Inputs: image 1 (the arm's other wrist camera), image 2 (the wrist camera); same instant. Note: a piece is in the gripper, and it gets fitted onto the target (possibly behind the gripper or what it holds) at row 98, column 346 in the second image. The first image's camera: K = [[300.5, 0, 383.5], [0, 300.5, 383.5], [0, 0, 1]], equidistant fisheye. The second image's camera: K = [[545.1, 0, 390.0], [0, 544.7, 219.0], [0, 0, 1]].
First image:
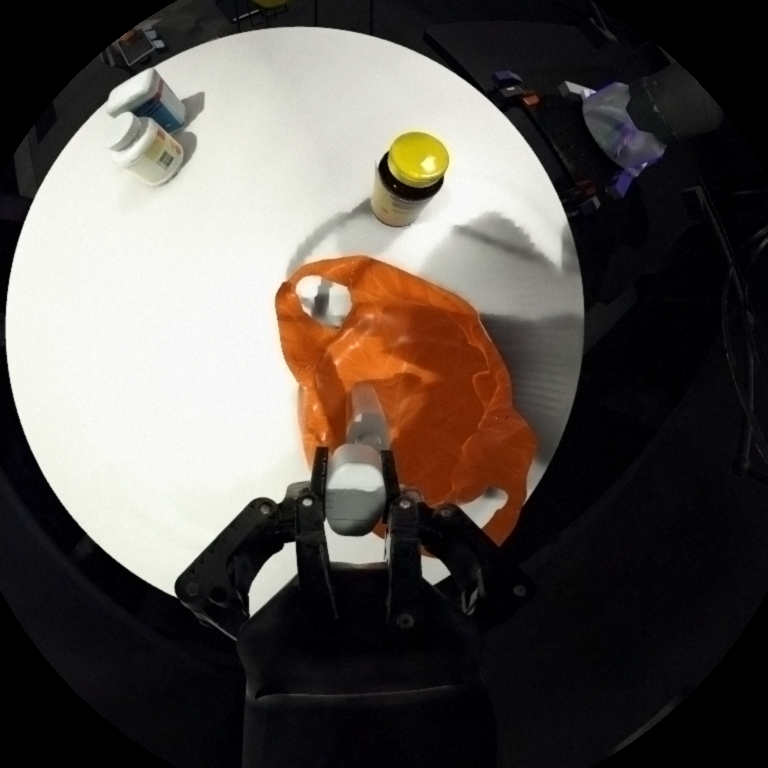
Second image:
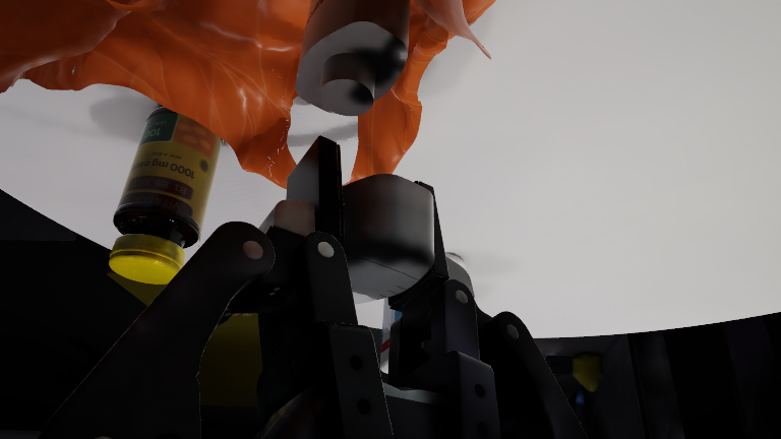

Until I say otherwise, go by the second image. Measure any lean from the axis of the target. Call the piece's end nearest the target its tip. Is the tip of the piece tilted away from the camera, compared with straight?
Yes
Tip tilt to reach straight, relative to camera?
2° toward the camera.
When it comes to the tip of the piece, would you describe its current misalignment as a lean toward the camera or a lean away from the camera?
Away
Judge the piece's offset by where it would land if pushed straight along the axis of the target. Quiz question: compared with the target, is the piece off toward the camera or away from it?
Away from it
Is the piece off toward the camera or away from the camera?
away from the camera
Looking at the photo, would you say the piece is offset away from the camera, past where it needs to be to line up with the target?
Yes
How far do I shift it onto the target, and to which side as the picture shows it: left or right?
9.9 mm to the left
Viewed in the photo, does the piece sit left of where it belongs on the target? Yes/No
No
